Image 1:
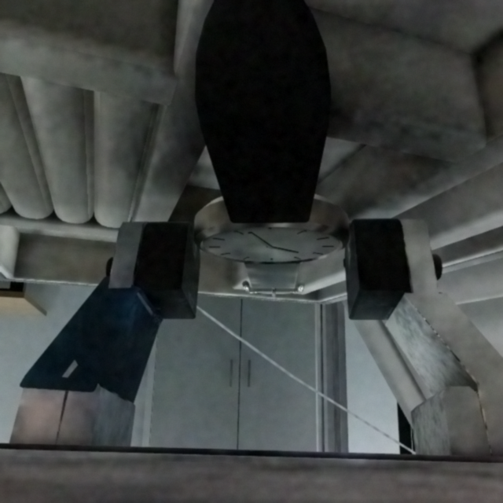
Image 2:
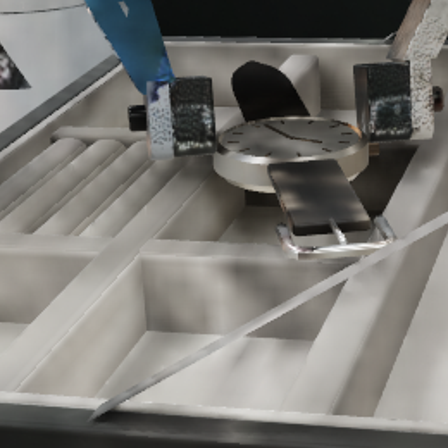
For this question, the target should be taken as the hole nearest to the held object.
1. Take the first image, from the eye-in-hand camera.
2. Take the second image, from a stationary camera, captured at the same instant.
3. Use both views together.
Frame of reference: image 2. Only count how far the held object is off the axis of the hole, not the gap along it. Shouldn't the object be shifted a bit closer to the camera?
Yes
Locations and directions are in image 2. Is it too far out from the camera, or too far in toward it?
Too far out from the camera, 4 mm.
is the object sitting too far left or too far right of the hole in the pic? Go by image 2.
too far left
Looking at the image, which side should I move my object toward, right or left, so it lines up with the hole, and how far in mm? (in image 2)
Right, 1 mm
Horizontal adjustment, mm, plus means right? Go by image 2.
1 mm
